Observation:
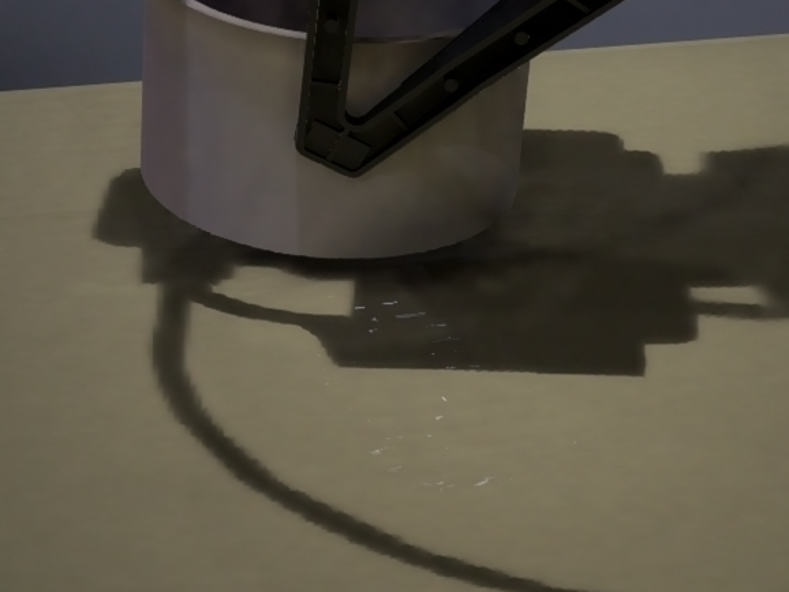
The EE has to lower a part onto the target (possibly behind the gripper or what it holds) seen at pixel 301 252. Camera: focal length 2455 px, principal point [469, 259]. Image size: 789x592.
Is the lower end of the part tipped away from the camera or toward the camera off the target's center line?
away
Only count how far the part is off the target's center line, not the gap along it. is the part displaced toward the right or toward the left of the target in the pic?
toward the right
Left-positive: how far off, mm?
-6 mm
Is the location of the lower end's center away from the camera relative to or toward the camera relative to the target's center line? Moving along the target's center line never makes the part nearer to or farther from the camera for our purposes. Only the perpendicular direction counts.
away
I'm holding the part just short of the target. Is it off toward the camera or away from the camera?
It's off away from the camera.
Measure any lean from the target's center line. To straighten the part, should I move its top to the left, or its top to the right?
Top to the left
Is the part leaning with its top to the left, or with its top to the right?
Top to the right
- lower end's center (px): [329, 170]
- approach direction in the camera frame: [-0.03, 0.91, 0.42]
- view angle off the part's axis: 64 degrees
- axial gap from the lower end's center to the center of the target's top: 1.8 cm
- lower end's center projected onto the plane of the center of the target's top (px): [329, 247]
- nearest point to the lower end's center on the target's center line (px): [301, 175]
